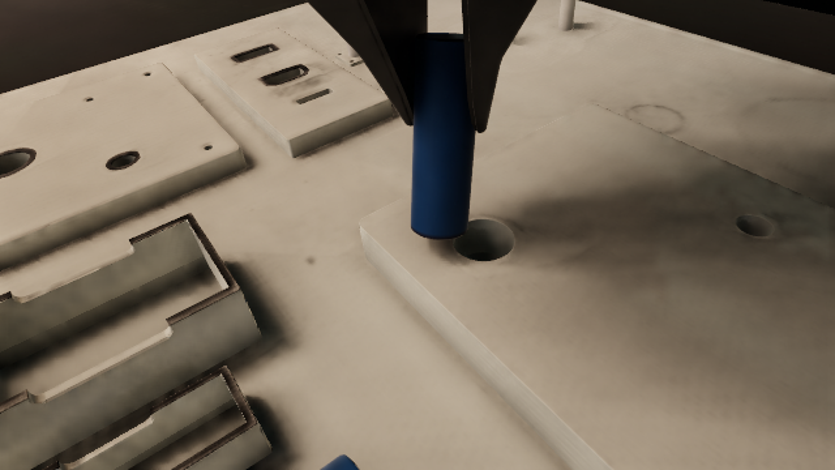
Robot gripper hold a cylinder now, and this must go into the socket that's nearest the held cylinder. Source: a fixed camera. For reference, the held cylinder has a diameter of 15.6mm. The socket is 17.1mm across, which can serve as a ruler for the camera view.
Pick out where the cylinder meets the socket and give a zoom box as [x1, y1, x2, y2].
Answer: [200, 0, 550, 350]
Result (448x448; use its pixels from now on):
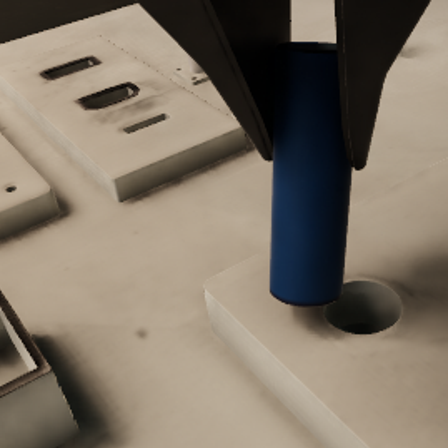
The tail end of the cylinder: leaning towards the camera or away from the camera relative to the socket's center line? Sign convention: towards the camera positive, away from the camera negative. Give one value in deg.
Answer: -16
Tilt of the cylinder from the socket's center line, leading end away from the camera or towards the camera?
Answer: towards
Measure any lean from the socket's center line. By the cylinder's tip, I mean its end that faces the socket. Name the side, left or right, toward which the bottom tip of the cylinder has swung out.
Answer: left
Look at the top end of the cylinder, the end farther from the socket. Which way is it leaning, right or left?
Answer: Right
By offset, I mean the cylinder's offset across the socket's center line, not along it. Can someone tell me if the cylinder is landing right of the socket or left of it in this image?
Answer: It's landing left of it.
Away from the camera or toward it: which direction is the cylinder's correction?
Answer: Away from the camera.
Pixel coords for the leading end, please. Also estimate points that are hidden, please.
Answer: (305, 292)
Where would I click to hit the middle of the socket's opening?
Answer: (362, 306)
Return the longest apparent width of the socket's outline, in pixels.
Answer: 78
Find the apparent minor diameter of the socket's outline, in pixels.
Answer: 53
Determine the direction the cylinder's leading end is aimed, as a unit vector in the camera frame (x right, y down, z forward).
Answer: [-0.03, 0.90, 0.44]
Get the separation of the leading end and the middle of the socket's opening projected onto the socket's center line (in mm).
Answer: 6.3
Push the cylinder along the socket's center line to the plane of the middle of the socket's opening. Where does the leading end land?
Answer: (307, 313)
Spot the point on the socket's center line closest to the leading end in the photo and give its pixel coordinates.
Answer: (362, 284)
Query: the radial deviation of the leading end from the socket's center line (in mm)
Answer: 12.3
